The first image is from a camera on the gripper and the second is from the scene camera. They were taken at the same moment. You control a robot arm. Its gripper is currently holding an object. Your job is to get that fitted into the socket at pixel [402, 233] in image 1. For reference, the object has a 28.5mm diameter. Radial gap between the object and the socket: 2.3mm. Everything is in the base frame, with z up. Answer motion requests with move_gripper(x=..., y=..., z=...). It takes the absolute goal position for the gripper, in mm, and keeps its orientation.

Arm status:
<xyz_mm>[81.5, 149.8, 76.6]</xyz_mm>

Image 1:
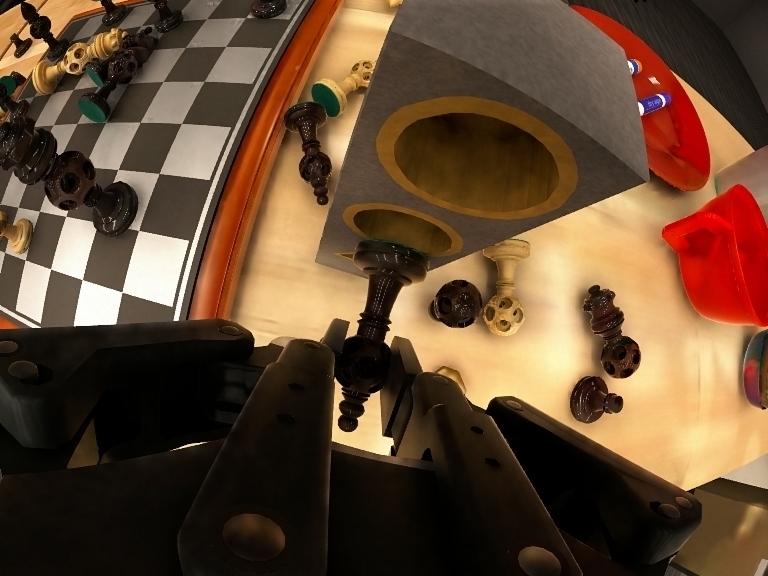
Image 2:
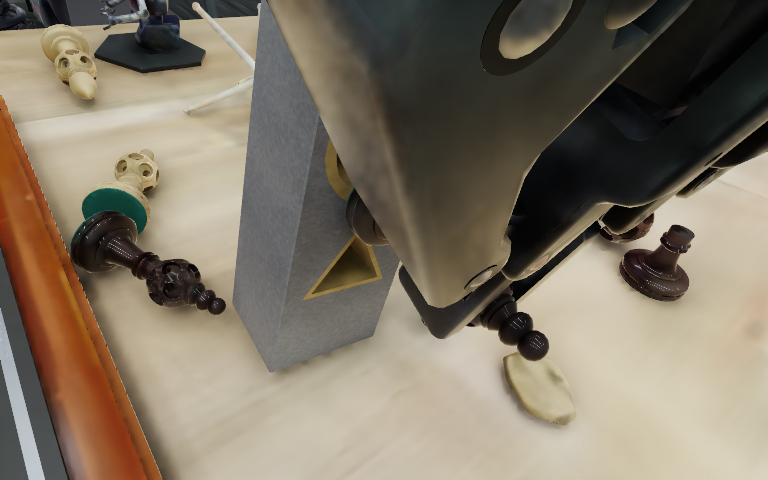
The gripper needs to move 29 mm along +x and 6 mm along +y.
move_gripper(x=110.5, y=155.8, z=76.6)
